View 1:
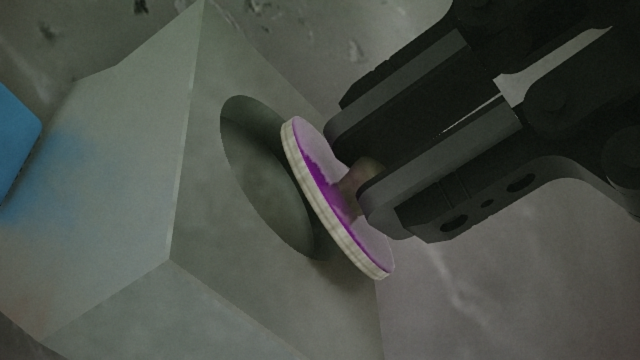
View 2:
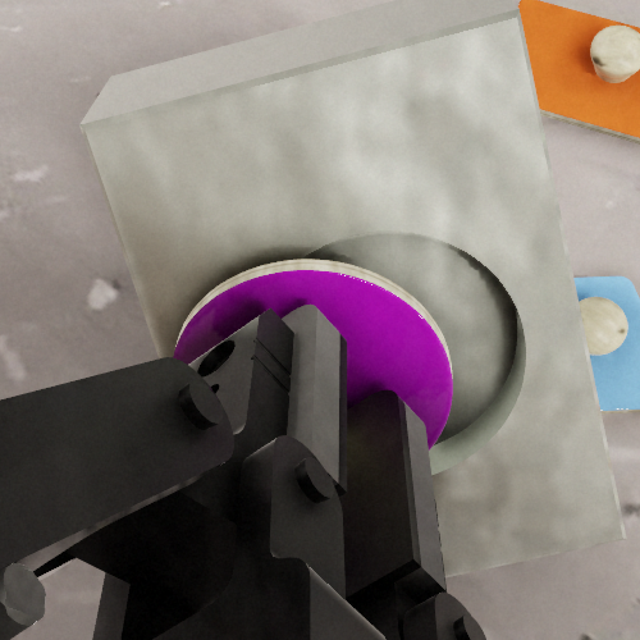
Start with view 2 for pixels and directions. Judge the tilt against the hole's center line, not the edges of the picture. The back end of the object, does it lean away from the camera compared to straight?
Yes

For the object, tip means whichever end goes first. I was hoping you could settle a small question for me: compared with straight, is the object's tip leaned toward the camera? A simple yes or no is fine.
Yes

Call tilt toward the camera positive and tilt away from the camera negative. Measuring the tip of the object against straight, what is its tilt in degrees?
+9.6°

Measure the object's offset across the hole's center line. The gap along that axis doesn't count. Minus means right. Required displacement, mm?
-11.4 mm

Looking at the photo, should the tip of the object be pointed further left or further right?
It should be pointed further left.
